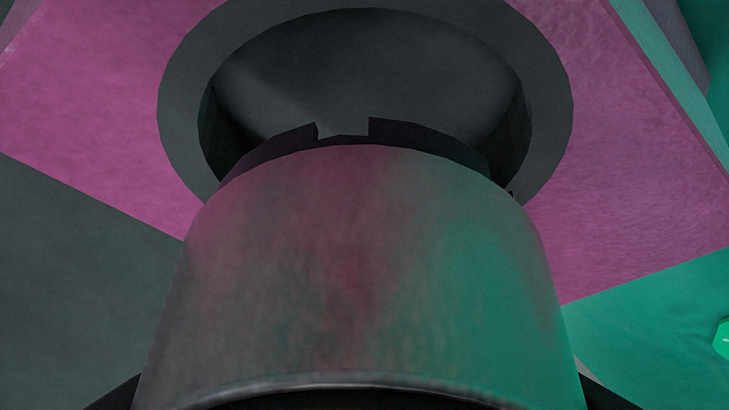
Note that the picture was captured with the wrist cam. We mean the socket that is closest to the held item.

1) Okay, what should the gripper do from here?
Swing the held item's back end 10° away from the viewer, pivoting on its leading end. Then guide it straight in.
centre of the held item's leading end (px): (364, 244)
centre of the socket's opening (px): (364, 147)
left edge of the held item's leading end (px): (210, 242)
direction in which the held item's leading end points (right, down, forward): [0.02, -0.68, 0.73]
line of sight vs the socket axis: 47°
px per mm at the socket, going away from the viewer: 4.6
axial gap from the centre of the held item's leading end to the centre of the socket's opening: 17 mm
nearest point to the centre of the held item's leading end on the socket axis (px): (364, 243)
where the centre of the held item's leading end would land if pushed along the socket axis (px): (364, 149)
